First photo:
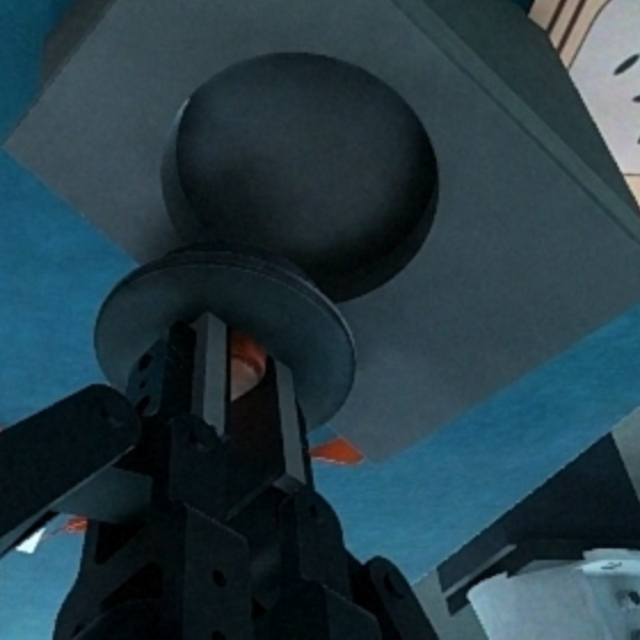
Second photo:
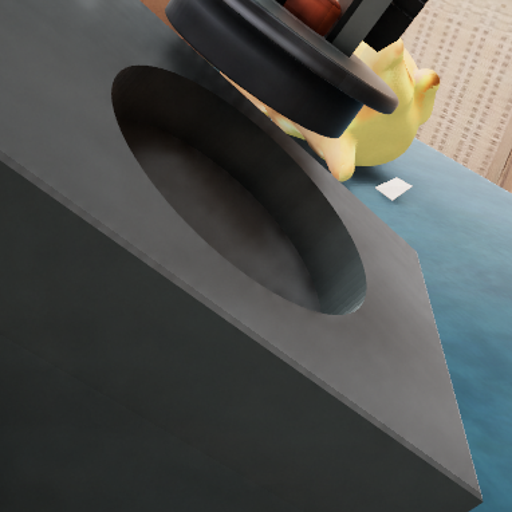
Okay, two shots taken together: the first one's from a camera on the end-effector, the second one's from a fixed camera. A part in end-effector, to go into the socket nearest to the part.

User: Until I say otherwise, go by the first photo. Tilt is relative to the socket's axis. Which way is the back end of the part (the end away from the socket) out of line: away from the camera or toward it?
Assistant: Away from the camera
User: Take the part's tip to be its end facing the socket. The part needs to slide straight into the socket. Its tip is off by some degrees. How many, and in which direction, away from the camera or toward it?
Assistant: 8 degrees, toward the camera.
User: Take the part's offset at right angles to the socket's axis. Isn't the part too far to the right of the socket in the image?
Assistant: No
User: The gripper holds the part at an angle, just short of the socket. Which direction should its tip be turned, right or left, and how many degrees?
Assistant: Right, 5 degrees
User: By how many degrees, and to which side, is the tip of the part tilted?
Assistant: 5° to the left
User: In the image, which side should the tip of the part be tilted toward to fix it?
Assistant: Right
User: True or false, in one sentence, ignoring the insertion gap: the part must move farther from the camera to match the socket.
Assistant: False, it must not move farther from the camera.
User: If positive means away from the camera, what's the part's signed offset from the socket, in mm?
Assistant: +34.7 mm
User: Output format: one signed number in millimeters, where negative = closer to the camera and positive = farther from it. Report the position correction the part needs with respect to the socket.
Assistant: -34.7
